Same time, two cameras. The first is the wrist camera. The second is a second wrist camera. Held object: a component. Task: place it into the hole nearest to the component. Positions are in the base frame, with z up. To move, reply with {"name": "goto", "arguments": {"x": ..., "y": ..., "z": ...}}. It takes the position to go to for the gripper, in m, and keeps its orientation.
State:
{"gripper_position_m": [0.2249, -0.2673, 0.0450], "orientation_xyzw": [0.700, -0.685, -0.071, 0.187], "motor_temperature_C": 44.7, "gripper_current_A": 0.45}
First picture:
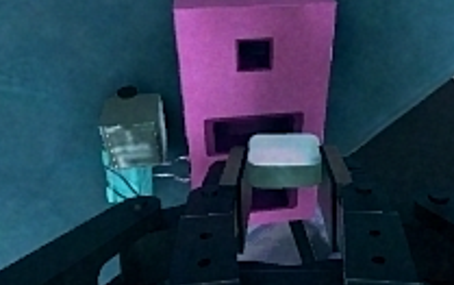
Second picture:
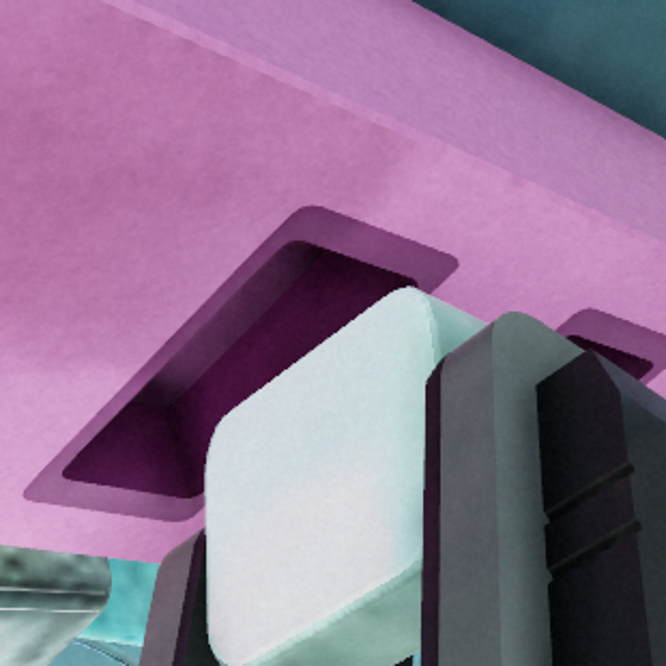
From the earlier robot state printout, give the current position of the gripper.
[0.2249, -0.2673, 0.0450]
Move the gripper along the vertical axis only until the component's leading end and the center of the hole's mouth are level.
{"name": "goto", "arguments": {"x": 0.2249, "y": -0.2673, "z": 0.0373}}
